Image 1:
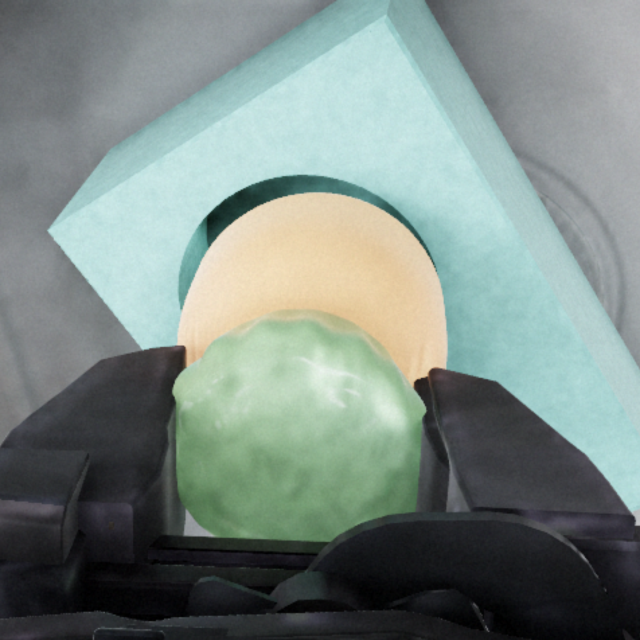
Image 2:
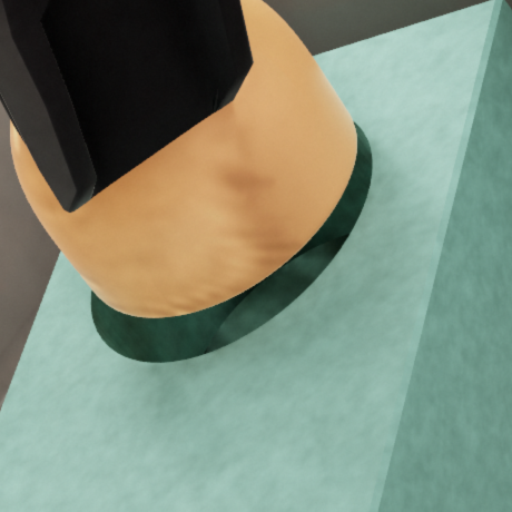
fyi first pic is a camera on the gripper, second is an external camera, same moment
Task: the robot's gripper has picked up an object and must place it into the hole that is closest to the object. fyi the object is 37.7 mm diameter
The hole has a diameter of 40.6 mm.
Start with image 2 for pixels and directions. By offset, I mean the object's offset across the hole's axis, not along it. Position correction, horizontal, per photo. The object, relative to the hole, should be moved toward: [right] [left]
Left
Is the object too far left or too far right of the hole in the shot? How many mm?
Right, 1.3 mm
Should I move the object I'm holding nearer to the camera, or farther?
I should move it farther.
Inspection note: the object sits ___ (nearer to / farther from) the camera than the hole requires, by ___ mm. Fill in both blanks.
Nearer to, 1.6 mm
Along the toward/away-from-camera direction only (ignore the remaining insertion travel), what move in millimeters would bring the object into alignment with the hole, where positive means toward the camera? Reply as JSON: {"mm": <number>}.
{"mm": -1.6}
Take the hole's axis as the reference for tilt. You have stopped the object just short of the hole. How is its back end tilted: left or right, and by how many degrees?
Right, 4°
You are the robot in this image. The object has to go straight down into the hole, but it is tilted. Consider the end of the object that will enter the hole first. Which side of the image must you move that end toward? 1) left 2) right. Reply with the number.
2
